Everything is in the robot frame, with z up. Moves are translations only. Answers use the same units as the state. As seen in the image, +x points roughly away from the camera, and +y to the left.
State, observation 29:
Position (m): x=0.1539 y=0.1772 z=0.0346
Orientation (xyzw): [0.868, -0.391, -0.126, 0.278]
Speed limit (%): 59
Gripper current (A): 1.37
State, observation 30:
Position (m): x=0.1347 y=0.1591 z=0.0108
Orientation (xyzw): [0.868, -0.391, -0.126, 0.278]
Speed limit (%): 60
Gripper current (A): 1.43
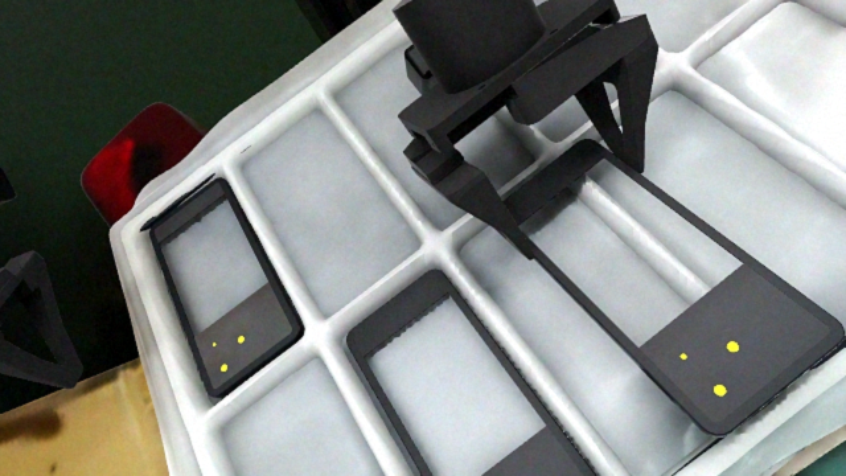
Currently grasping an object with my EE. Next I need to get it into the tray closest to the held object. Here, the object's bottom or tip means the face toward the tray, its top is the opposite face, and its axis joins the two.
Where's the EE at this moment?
x=0.1347 y=0.1591 z=0.0108

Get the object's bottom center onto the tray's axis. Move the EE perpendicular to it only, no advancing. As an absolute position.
x=0.1176 y=0.1836 z=0.0108

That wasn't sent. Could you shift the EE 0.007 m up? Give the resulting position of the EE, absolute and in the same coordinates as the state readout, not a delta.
x=0.1347 y=0.1591 z=0.0178
